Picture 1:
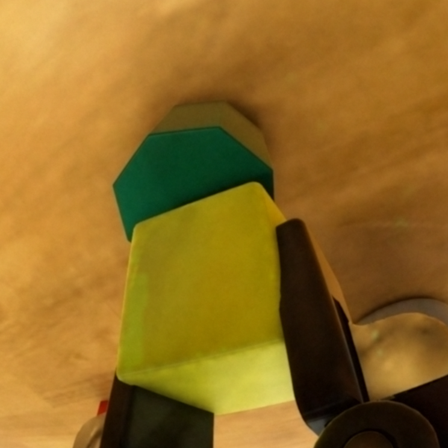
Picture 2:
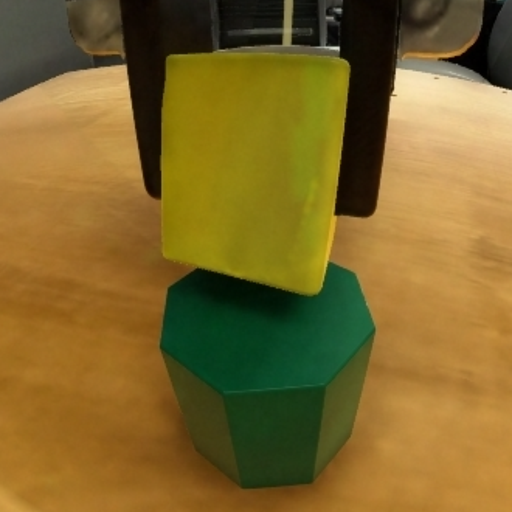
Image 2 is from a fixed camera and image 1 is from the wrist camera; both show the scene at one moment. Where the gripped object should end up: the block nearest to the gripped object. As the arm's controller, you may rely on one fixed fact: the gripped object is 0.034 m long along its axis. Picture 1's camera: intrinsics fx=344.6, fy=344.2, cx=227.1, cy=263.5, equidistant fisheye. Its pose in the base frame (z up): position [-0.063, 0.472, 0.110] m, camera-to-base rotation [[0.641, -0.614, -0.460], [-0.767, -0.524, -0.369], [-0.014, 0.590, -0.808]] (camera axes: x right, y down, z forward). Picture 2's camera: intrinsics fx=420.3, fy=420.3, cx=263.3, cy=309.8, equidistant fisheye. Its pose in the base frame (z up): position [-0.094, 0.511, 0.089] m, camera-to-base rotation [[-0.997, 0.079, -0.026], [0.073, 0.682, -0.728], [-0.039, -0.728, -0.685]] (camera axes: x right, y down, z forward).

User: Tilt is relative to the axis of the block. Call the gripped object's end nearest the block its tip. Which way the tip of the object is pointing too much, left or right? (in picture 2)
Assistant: It points too much to the left.
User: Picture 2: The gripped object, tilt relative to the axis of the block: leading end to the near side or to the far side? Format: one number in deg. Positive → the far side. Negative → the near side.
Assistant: -13
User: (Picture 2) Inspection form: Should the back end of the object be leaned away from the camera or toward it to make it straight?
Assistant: The back end should be leaned 13° toward the camera.
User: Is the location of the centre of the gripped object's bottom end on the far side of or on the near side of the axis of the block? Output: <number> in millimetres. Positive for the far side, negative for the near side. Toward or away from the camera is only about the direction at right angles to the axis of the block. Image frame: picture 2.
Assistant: 9
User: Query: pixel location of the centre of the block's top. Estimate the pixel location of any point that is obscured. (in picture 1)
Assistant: (194, 207)
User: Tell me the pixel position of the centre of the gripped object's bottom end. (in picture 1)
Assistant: (227, 241)
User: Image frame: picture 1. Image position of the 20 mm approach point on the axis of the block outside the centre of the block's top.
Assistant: (183, 256)
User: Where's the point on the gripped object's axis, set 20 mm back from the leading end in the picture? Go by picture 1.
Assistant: (236, 317)
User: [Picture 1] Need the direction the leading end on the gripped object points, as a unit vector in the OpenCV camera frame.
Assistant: [-0.08, -0.76, 0.64]
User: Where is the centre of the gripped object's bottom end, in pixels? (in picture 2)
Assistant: (254, 247)
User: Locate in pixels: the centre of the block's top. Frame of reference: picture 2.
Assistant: (265, 305)
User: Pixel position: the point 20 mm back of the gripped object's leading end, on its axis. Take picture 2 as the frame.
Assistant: (261, 140)
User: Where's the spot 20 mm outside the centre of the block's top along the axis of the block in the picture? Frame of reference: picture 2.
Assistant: (259, 207)
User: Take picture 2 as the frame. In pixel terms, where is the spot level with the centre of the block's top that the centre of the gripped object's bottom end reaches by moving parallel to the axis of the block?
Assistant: (256, 273)
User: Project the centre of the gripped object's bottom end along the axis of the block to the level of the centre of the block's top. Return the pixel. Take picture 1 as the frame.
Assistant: (228, 227)
